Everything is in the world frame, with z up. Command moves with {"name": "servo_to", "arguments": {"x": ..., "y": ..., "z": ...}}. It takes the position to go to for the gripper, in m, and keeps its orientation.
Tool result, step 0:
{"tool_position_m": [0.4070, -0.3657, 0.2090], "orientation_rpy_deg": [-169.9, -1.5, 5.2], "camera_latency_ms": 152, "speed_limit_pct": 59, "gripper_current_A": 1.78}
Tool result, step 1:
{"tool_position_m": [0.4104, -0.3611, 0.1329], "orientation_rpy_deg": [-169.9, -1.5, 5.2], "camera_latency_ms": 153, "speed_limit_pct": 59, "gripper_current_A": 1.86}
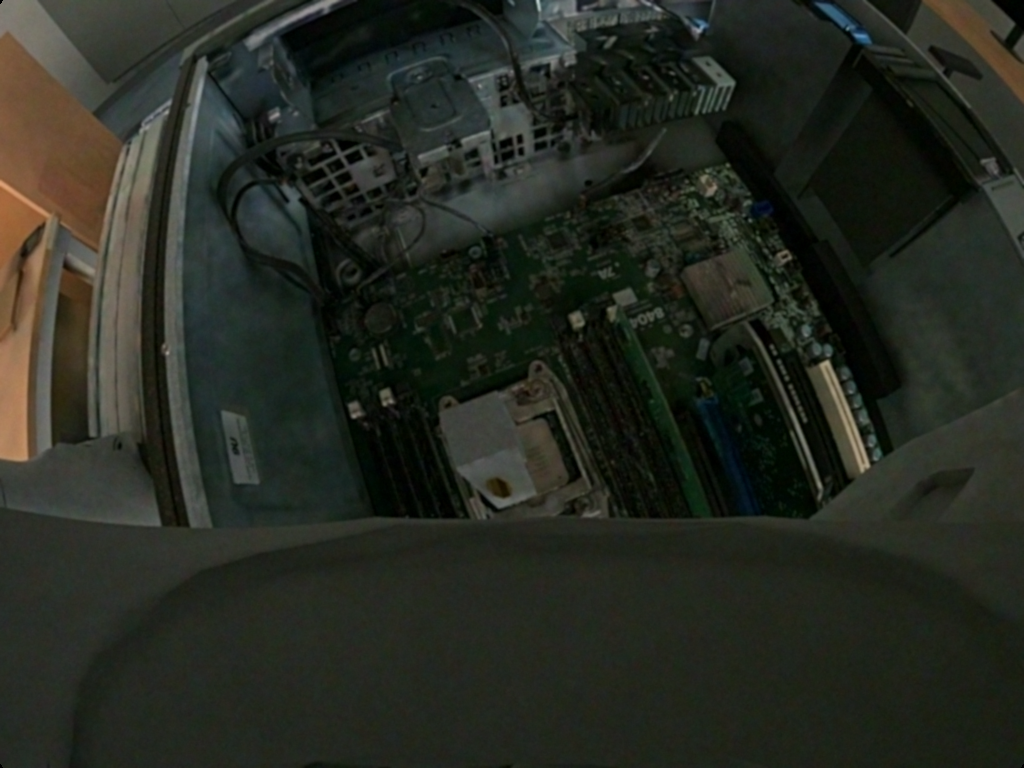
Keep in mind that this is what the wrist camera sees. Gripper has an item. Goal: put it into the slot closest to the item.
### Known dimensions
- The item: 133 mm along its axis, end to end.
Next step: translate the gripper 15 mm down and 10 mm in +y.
{"name": "servo_to", "arguments": {"x": 0.4104, "y": -0.3511, "z": 0.1179}}
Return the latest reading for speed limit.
59%
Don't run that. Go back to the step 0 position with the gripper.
{"name": "servo_to", "arguments": {"x": 0.4070, "y": -0.3657, "z": 0.2090}}
